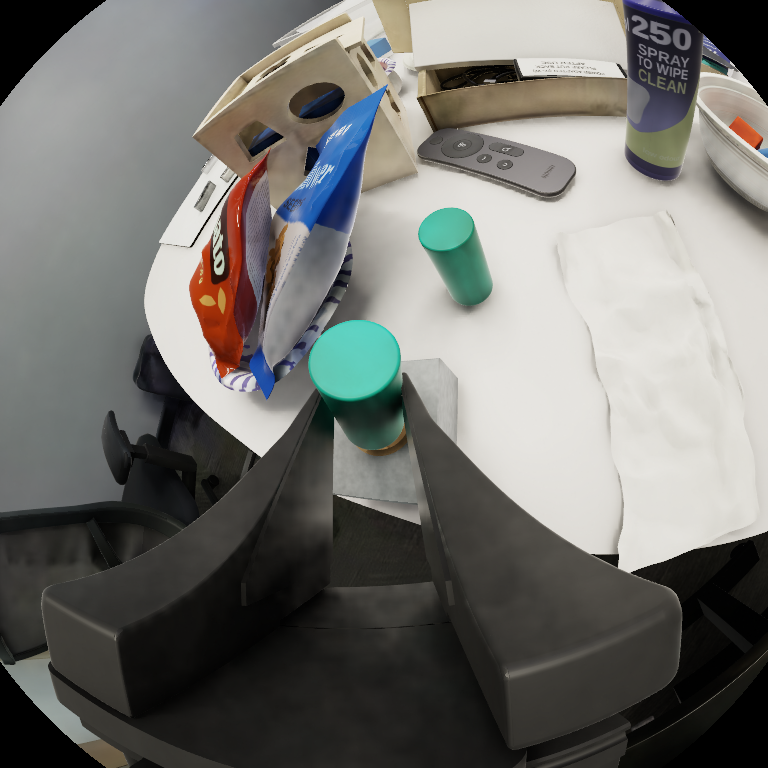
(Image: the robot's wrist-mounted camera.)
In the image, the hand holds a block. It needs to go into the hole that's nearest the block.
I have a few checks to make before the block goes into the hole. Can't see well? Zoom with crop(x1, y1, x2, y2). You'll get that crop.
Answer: crop(200, 280, 420, 500)
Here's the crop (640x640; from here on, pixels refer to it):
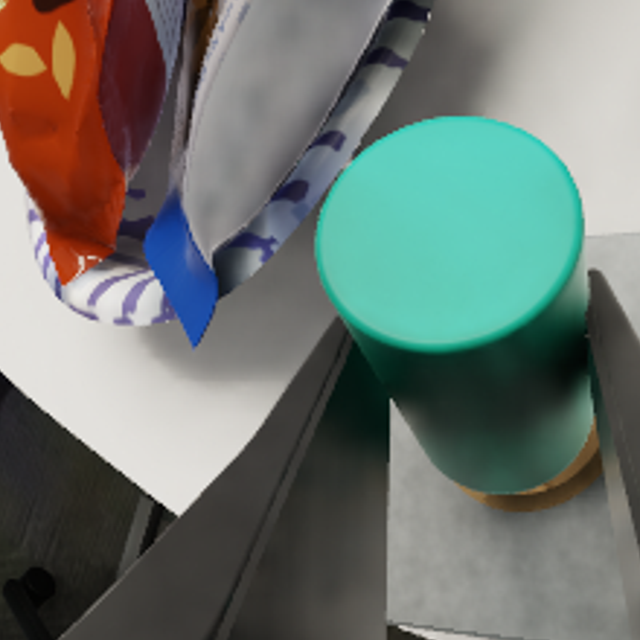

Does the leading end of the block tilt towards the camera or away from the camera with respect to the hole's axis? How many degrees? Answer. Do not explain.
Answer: away, 16 degrees

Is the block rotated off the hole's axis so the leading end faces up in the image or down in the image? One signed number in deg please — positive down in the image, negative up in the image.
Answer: 17

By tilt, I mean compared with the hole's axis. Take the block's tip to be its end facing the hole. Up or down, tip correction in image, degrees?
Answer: Up 17°

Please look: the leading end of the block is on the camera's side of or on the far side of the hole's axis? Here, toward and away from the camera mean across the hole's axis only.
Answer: camera's side

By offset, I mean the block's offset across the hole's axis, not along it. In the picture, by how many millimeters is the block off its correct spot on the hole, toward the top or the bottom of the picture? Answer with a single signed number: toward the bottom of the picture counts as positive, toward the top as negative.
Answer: +2.6 mm

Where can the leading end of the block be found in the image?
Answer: [504, 408]

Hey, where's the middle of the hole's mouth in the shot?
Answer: [524, 398]

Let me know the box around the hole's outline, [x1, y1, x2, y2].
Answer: [442, 305, 613, 493]

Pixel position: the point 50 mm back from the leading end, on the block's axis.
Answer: [457, 265]

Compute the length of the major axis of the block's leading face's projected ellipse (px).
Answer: 180 px

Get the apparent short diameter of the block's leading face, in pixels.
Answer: 167 px

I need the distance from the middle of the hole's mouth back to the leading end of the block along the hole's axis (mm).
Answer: 7.7 mm

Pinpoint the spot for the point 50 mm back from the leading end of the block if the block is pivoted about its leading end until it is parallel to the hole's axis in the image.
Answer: [312, 348]

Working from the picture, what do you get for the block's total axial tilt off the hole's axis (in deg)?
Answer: 23 degrees
